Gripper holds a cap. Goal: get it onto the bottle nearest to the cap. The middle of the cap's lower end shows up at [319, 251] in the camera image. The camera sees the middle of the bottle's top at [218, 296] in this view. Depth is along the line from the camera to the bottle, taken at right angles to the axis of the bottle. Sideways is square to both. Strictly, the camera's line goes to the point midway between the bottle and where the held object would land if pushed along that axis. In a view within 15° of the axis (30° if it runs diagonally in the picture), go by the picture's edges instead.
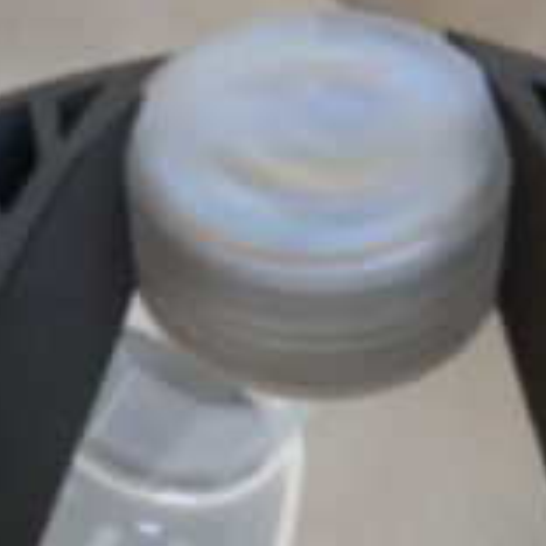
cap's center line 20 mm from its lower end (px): [319, 122]
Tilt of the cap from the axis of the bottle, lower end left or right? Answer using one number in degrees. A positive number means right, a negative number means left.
22
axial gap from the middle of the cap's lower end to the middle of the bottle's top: 14.5 mm
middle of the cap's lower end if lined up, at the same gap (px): [266, 223]
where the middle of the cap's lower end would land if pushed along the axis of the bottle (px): [267, 322]
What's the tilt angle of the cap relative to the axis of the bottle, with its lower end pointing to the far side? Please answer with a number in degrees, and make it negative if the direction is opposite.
12
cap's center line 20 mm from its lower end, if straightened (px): [403, 130]
